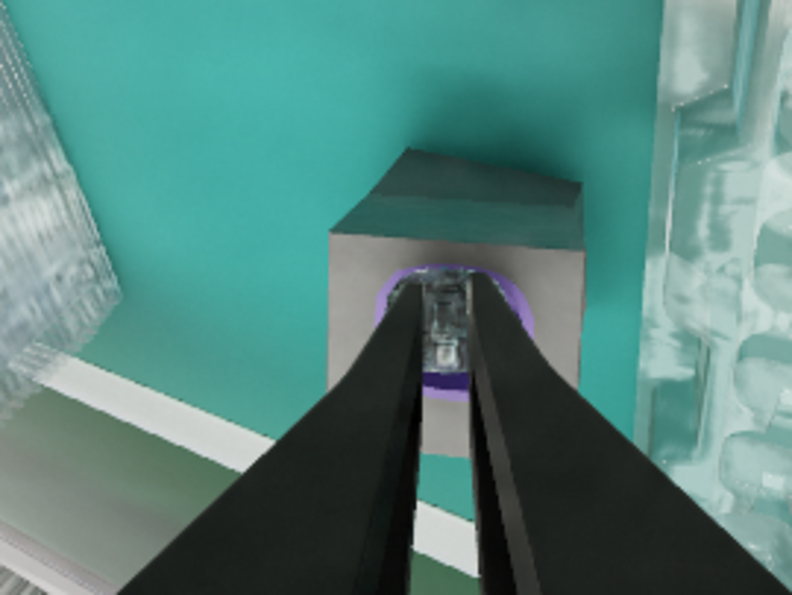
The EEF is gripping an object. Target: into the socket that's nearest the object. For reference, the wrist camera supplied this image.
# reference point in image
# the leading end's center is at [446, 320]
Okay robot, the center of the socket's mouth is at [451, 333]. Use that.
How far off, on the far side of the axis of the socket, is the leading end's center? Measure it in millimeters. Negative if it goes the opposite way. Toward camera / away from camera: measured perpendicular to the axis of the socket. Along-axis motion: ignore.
-6.1

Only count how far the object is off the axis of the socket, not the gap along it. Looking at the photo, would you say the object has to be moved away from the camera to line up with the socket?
Yes

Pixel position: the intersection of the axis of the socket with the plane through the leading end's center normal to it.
[446, 351]

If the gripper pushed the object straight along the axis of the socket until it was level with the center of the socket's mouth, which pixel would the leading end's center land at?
[450, 303]

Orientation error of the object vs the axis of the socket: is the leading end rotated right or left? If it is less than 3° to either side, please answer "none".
left

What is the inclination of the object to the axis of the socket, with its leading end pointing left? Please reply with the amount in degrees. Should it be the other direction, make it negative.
7

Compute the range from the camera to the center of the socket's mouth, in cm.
14.3 cm

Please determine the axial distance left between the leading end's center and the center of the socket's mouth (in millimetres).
8.1 mm
